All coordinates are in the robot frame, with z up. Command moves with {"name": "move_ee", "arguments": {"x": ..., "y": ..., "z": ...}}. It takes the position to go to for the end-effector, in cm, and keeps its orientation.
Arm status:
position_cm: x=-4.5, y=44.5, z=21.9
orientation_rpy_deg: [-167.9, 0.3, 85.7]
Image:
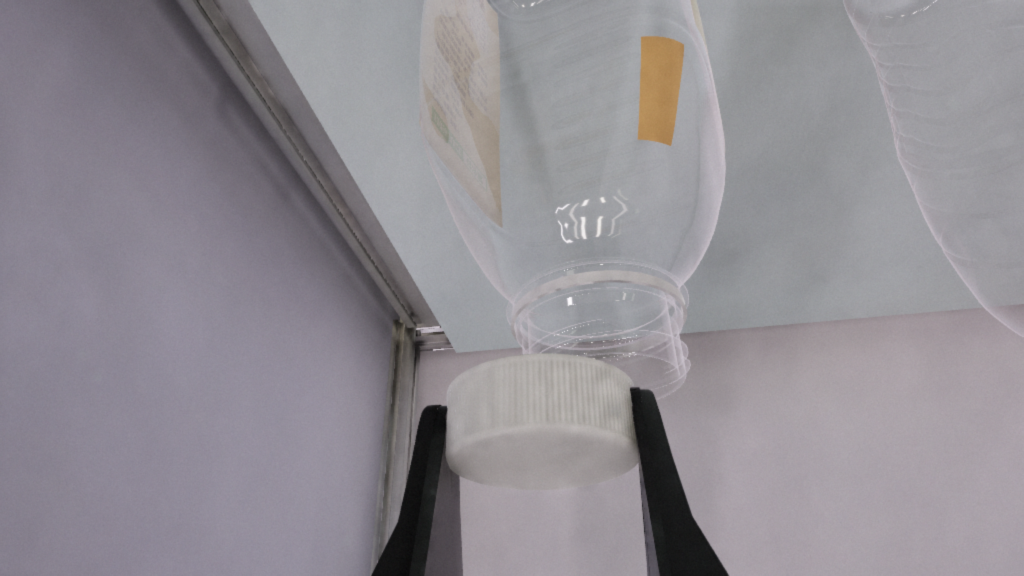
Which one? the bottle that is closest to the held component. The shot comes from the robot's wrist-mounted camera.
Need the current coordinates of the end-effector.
x=-4.5, y=44.5, z=21.9
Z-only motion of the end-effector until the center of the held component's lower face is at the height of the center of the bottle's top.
{"name": "move_ee", "arguments": {"x": -4.5, "y": 44.5, "z": 21.7}}
